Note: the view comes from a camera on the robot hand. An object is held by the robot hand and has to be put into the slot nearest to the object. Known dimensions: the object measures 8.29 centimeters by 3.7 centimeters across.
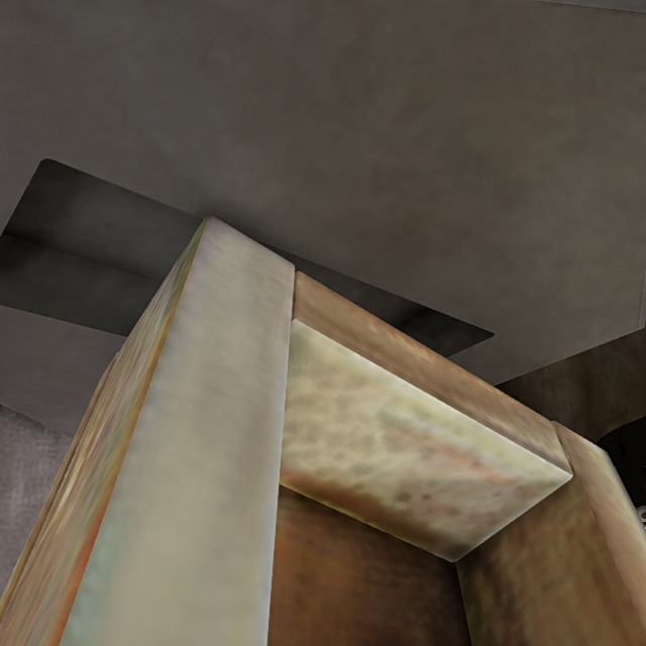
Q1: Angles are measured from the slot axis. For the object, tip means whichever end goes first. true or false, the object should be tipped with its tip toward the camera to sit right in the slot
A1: true

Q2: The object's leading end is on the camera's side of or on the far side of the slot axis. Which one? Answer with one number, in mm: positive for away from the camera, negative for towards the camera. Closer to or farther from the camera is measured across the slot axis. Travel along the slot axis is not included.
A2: 2.7

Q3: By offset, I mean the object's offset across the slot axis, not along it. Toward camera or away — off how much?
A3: 2.7 mm away from the camera.

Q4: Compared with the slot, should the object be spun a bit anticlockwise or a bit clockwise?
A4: clockwise

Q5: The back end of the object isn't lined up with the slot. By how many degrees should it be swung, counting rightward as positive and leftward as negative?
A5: +2°

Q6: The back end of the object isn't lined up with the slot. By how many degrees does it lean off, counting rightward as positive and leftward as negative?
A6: -2°

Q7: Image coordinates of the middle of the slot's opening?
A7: (256, 317)

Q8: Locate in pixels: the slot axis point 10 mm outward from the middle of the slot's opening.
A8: (255, 367)

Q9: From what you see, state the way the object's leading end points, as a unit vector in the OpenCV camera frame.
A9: [0.00, -0.58, 0.82]

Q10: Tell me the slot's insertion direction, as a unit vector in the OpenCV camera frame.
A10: [-0.04, -0.89, 0.46]

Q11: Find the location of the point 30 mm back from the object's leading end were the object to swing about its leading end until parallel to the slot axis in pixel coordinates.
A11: (379, 604)

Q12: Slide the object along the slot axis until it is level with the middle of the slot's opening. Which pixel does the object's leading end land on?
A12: (359, 321)
